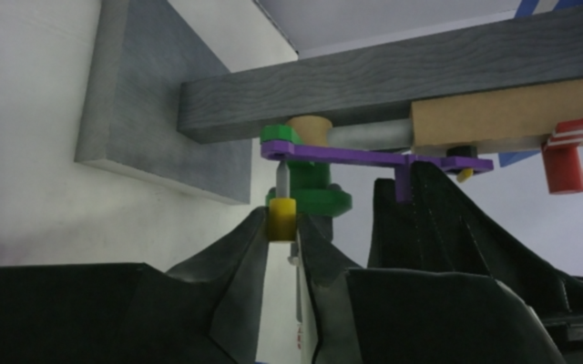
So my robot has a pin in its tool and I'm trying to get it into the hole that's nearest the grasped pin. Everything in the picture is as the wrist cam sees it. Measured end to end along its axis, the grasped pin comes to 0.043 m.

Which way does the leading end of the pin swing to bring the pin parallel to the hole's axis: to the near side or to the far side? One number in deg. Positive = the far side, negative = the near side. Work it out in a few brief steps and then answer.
If it were straight, the pin would be seen about 74° from end-on
It's seen about 69° from end-on
Its rear end leans 74 - 69 = 5° to the near side, so its leading end points to the far side
Final answer: -5

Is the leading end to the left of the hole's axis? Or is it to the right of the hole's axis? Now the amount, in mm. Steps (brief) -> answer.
Leading end at (283, 160), hole at (277, 156)
Gap along the axis ≈ 2.2 mm
Pushed straight in, it lands at (283, 156)
Its miss has a component of 5.2 px right
Scale that way ≈ 1.87 px/mm
Offset = 5.2 / 1.87 = 2.8 mm
Final answer: right, 2.8 mm
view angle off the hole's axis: 73 degrees
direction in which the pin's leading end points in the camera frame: [0.00, -0.96, 0.29]
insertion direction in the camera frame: [0.01, -0.98, 0.21]
